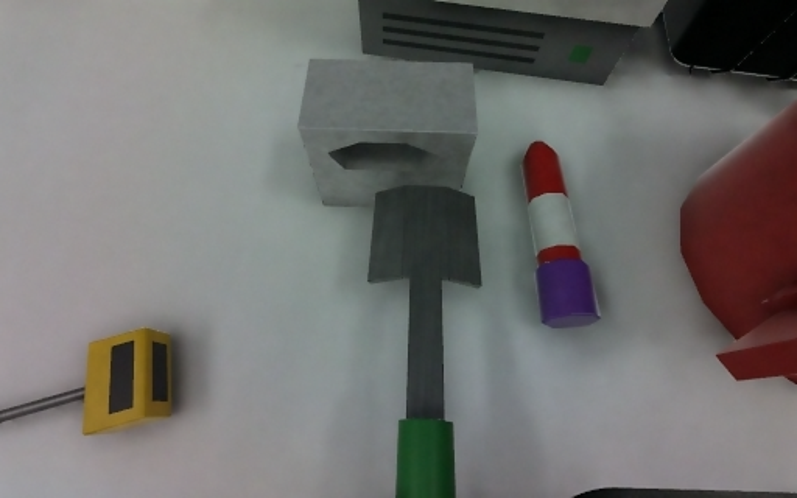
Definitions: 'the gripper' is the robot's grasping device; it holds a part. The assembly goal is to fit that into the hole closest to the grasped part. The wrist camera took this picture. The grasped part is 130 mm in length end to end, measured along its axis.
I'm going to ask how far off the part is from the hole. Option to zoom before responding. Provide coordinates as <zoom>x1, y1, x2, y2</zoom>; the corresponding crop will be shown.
<zoom>240, 8, 730, 498</zoom>
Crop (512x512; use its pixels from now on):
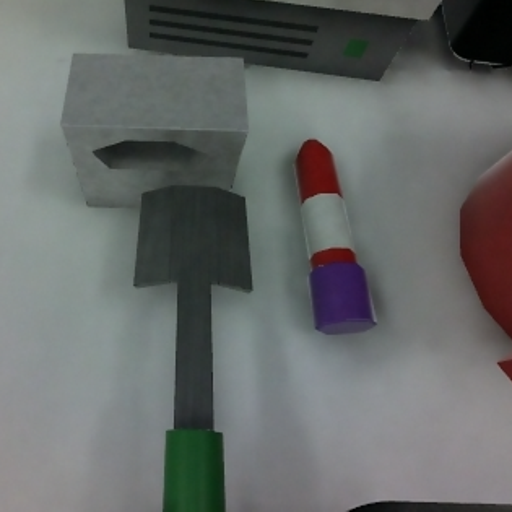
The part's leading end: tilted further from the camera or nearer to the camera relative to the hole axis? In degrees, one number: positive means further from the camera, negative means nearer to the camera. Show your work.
Leading end at (193, 197)
50 mm back along its center line: (192, 326)
If it were straight, that would be at (193, 332)
The difference has a component of 4.8 px nearer to the camera
At about 0.79 px/mm, that's 4.8 / 0.79 = 6.1 mm
Its rear end leans asin(6.1 / 50) = 7° that way, so its leading end points further from the camera
=> 7
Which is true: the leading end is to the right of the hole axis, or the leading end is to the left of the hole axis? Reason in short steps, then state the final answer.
Leading end at (193, 197), hole at (150, 156)
Gap along the axis ≈ 8.2 mm
Pushed straight in, it lands at (193, 178)
Its miss has a component of 43.5 px to the right
Scale that way ≈ 2.76 px/mm
Offset = 43.5 / 2.76 = 15.8 mm
=> right
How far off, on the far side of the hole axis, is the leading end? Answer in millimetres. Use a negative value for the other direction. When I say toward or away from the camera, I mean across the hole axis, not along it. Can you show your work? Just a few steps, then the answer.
Leading end at (193, 197), hole at (150, 156)
Gap along the axis ≈ 8.2 mm
Pushed straight in, it lands at (193, 178)
Its miss has a component of 21.5 px further from the camera
Scale that way ≈ 1.68 px/mm
Offset = 21.5 / 1.68 = 12.8 mm
=> 12.8
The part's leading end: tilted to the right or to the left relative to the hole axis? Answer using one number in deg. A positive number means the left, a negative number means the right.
-1
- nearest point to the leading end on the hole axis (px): (149, 175)
